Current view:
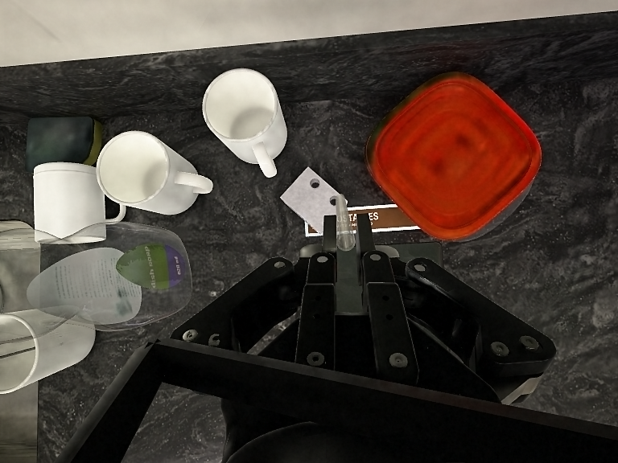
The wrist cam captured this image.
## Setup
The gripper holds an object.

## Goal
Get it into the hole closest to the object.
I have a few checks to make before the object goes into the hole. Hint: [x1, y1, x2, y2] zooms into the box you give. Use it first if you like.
[290, 150, 390, 250]
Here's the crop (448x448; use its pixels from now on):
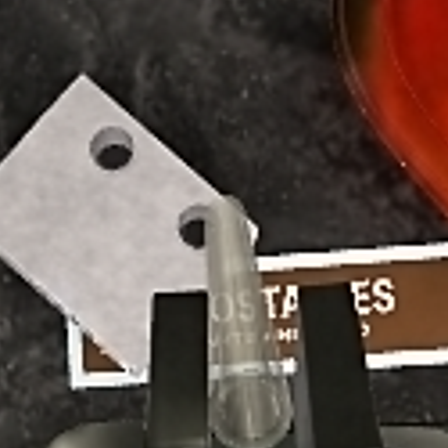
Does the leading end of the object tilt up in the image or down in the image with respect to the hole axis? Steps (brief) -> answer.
Leading end at [225, 215]
50 mm back along its center line: [228, 240]
If it were straight, that would be at [231, 173]
The difference has a component of 65.5 px down in the image
At about 4.57 px/mm, that's 65.5 / 4.57 = 14.3 mm
Its top leans asin(14.3 / 50) = 17° that way, so its leading end points up in the image
Final answer: Up
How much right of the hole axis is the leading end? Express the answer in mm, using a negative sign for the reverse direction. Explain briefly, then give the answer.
Leading end at [225, 215], hole at [199, 226]
Gap along the axis ≈ 2.9 mm
Pushed straight in, it lands at [225, 217]
Its miss has a component of 25.5 px right
Scale that way ≈ 3.98 px/mm
Offset = 25.5 / 3.98 = 6.4 mm
Final answer: 6.4
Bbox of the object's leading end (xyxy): [205, 195, 245, 235]
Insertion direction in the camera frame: [0.07, 0.08, 0.99]
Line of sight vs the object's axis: 6°
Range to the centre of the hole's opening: 38.3 cm
